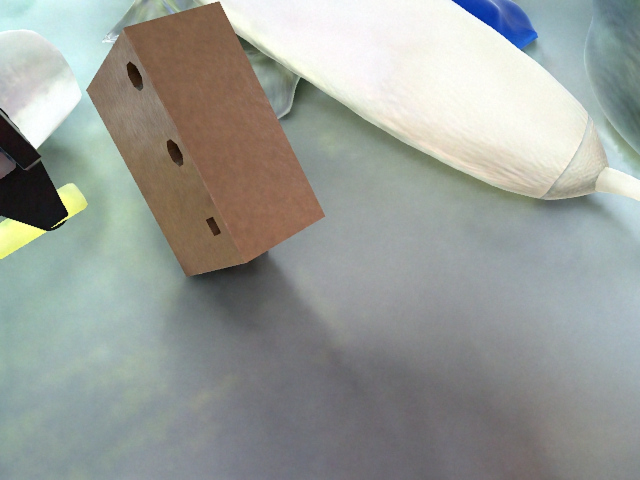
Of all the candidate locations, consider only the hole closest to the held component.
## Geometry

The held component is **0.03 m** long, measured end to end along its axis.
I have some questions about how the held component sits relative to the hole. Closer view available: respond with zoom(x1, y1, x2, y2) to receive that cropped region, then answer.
zoom(0, 60, 320, 380)
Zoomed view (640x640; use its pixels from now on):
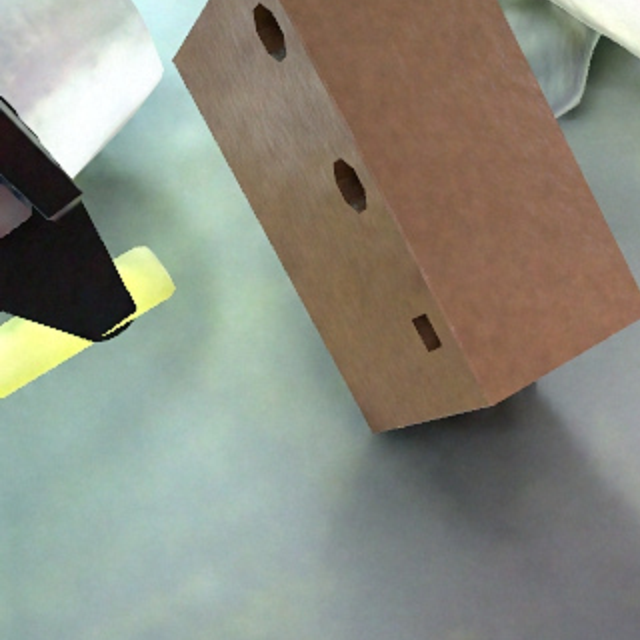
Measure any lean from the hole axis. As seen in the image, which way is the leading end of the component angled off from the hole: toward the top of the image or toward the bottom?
top
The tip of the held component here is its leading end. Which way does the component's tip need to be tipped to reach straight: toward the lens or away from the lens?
Away from the lens, by 9°.
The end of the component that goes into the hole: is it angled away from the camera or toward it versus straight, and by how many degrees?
Toward the camera, 9°
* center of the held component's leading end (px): (164, 265)
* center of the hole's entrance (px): (349, 185)
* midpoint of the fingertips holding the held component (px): (117, 321)
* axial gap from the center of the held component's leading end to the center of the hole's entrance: 32 mm
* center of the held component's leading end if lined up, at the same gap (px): (163, 265)
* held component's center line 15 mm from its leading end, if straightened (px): (63, 308)
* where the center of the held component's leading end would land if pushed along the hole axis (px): (350, 185)
